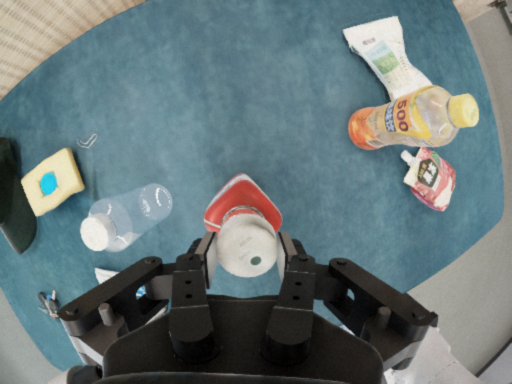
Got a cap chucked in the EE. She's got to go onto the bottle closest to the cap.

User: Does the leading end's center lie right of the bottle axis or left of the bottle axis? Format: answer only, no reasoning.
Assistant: right
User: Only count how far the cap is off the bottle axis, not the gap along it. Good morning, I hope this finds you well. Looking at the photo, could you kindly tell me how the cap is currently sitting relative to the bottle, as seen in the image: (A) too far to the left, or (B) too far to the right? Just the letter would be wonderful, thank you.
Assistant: B
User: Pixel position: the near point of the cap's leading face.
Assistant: [243, 213]
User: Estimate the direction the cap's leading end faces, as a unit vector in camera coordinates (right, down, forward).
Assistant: [-0.01, -0.26, 0.97]
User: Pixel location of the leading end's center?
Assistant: [247, 240]
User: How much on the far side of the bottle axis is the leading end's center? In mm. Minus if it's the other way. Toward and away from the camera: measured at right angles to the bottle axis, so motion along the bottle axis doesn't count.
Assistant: 0
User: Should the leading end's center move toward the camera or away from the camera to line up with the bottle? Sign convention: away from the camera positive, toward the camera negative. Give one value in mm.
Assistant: 0
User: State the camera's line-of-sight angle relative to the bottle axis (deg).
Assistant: 18°
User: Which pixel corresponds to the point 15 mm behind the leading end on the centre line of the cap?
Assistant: [247, 250]
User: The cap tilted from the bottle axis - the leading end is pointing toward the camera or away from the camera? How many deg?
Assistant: toward, 7°
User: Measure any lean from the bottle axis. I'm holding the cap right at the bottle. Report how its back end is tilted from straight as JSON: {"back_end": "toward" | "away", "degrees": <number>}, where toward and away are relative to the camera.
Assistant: {"back_end": "away", "degrees": 7}
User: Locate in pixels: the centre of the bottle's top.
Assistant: [244, 235]
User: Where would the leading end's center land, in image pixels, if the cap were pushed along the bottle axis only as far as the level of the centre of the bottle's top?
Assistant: [246, 235]
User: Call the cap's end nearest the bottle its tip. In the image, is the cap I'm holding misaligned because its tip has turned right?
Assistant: Yes
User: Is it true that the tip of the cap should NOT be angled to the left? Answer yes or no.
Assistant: no
